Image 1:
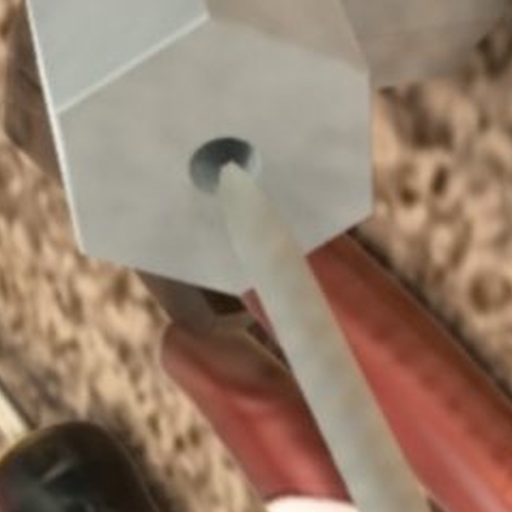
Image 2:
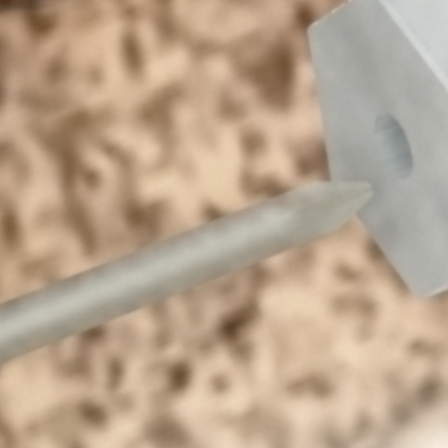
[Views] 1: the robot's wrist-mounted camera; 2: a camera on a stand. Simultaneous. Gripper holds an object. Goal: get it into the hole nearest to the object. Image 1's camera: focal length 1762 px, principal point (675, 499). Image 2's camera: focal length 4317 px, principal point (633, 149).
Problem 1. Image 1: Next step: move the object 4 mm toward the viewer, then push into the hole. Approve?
No. That move goes the wrong way. Swing the object's back end 6° to the left and 4° toward the viewer, pivoting on its leading end. Shift the object 4 mm away from the viewer. Then slide it straight in.
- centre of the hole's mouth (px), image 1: (224, 167)
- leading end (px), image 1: (228, 166)
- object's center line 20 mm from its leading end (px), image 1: (301, 317)
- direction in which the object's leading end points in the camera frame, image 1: [-0.44, -0.73, 0.53]
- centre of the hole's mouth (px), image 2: (393, 145)
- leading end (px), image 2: (370, 188)
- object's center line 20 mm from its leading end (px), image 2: (173, 266)
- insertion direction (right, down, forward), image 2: [0.82, -0.32, 0.48]
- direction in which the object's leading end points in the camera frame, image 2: [0.86, -0.35, 0.37]
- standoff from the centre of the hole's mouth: 5 mm
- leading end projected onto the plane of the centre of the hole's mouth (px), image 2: (414, 171)
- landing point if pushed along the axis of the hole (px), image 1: (218, 135)

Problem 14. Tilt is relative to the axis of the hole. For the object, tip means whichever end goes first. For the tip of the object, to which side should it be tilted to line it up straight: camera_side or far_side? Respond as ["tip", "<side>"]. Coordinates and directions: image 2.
["tip", "far_side"]

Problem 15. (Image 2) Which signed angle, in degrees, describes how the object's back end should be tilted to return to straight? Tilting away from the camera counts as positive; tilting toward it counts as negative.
-7°
